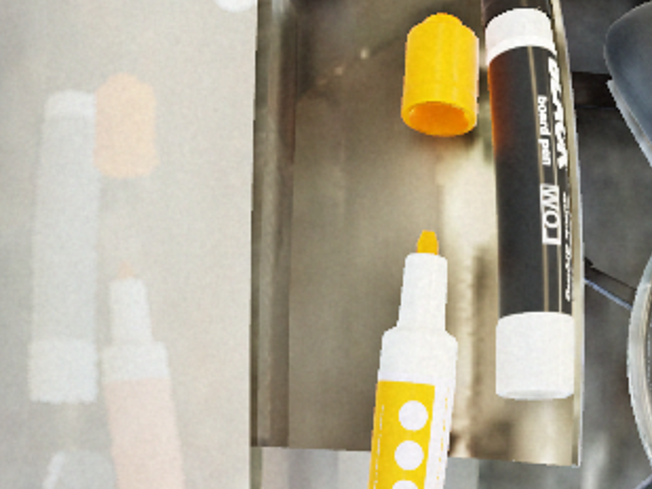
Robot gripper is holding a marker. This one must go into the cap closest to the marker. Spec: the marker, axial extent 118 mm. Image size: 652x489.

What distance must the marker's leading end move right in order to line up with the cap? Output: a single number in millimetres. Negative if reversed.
0.7

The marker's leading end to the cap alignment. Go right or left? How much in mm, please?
0.7 mm right

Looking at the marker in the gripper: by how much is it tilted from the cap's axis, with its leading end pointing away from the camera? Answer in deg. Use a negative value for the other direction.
-4

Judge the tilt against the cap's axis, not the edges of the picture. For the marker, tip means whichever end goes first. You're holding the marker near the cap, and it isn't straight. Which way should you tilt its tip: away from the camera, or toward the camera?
away

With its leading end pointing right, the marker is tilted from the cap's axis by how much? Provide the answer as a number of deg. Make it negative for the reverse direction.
0
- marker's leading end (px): (428, 231)
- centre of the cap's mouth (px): (438, 119)
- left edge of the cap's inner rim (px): (409, 116)
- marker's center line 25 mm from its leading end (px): (420, 337)
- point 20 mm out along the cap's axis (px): (434, 190)
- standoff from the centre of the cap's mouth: 30.7 mm
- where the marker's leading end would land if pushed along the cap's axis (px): (435, 118)
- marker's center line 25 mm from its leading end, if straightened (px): (420, 336)
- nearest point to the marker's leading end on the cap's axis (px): (431, 232)
